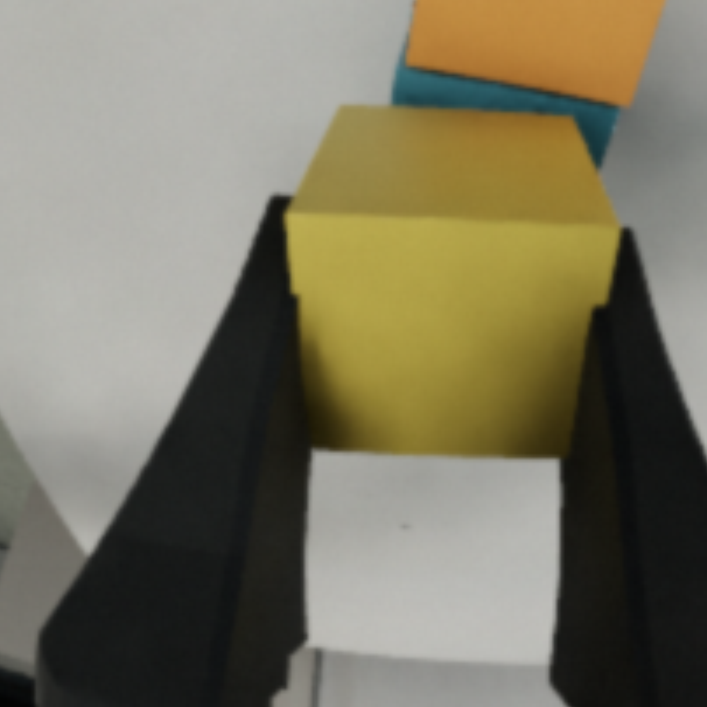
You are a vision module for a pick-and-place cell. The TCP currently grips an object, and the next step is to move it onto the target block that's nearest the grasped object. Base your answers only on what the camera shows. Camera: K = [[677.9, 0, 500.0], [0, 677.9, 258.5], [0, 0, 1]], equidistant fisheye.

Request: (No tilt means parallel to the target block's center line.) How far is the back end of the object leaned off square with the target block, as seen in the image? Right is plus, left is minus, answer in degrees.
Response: 1.9°
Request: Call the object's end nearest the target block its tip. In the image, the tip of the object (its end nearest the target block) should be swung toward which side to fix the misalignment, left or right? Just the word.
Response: right
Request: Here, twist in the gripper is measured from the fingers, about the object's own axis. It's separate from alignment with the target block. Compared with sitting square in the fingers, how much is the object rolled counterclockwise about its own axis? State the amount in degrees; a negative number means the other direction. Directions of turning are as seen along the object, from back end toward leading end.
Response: 1.9
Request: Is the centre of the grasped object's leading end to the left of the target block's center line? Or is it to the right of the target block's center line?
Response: left
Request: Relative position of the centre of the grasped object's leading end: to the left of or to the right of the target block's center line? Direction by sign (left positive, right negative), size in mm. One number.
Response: 6.5
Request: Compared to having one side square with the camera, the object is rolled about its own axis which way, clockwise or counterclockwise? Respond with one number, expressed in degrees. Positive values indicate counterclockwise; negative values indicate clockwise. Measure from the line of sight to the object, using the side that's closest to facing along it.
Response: -1.2
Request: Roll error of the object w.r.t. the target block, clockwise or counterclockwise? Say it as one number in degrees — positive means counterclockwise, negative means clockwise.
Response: 7.0
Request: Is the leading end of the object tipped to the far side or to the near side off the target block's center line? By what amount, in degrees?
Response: 8.6 degrees to the far side
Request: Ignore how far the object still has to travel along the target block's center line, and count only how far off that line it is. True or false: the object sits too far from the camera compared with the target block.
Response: True
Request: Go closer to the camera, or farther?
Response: Closer.
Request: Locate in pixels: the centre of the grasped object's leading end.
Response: (450, 213)
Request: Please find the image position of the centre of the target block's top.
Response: (487, 183)
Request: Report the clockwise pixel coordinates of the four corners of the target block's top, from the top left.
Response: (394, 67), (622, 109), (563, 278), (370, 248)
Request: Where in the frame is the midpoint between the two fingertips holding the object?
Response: (452, 230)
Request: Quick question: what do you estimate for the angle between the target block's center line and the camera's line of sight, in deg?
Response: 33.3
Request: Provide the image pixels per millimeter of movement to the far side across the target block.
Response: 4.5
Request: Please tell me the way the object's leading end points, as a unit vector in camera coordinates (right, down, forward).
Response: [-0.05, -0.52, 0.85]
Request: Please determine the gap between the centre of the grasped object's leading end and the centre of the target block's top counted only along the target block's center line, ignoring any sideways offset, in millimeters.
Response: 7.5
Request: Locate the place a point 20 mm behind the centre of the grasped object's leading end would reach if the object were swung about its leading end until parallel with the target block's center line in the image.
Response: (444, 288)
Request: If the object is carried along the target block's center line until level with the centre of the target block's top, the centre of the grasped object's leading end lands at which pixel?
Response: (452, 190)
